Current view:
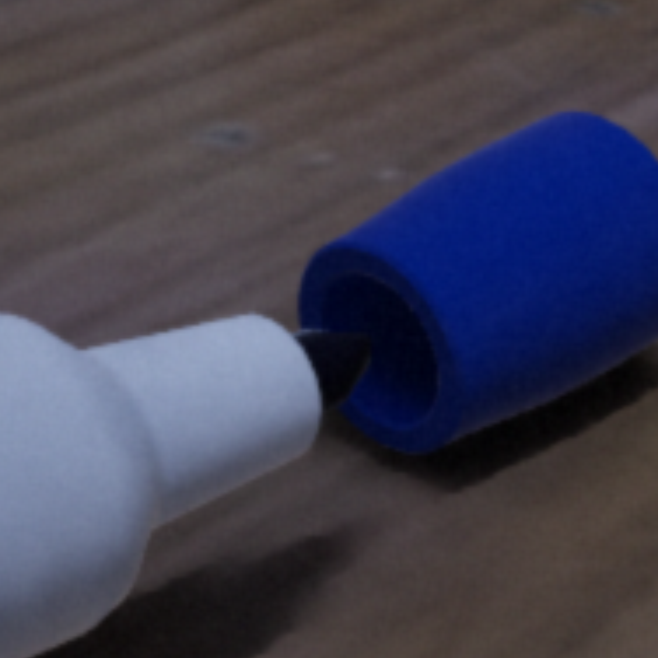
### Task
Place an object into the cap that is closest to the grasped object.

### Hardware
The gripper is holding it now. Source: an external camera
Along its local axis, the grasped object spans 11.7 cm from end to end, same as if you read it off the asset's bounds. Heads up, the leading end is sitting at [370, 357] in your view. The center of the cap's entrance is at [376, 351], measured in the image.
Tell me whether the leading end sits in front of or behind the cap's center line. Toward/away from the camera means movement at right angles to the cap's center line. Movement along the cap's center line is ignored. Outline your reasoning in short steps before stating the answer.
Leading end at [370, 357], cap at [376, 351]
Gap along the axis ≈ 7.0 mm
Pushed straight in, it lands at [447, 315]
Its miss has a component of 79.1 px toward the viewer
Scale that way ≈ 9.49 px/mm
Offset = 79.1 / 9.49 = 8.3 mm
So: in front
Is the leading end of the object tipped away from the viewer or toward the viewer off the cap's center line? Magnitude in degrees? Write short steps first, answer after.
If it were straight, the object would be seen about 53° from end-on
It's seen about 49° from end-on
Its tail end leans 53 - 49 = 4° toward the viewer, so its leading end points away from the viewer
So: away, 4 degrees
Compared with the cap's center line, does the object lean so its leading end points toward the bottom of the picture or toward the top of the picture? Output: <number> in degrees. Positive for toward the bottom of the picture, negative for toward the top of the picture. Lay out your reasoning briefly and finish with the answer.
Leading end at [370, 357]
20 mm back along its center line: [112, 448]
If it were straight, that would be at [118, 492]
The difference has a component of 41.2 px toward the top of the picture
At about 18.34 px/mm, that's 41.2 / 18.34 = 2.2 mm
Its tail end leans asin(2.2 / 20) = 6° that way, so its leading end points toward the bottom of the picture
So: 6
